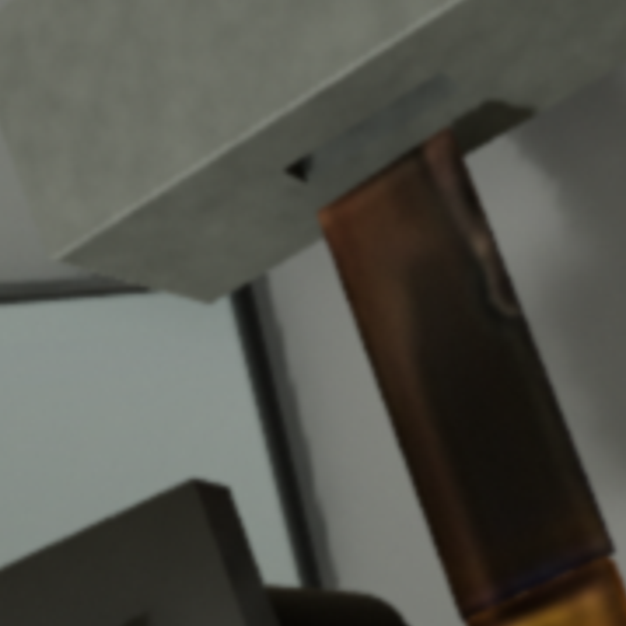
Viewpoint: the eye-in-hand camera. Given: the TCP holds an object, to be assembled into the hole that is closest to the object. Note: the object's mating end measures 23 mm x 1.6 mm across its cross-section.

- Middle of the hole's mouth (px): x=371, y=130
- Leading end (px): x=382, y=171
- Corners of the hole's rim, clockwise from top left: x=281, y=170, x=442, y=71, x=462, y=89, x=306, y=183
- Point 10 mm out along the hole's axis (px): x=396, y=195
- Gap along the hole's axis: 7 mm
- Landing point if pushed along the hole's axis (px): x=364, y=123

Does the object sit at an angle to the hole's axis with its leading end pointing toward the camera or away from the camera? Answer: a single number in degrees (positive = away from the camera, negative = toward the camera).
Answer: 7

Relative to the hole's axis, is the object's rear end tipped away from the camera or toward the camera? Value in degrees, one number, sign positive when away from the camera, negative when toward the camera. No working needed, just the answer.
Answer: -7

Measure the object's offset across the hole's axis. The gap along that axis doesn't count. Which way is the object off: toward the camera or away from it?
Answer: Toward the camera, 2 mm.

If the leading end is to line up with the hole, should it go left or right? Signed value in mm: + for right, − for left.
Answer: 1

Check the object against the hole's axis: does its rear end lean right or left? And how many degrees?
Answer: 0°
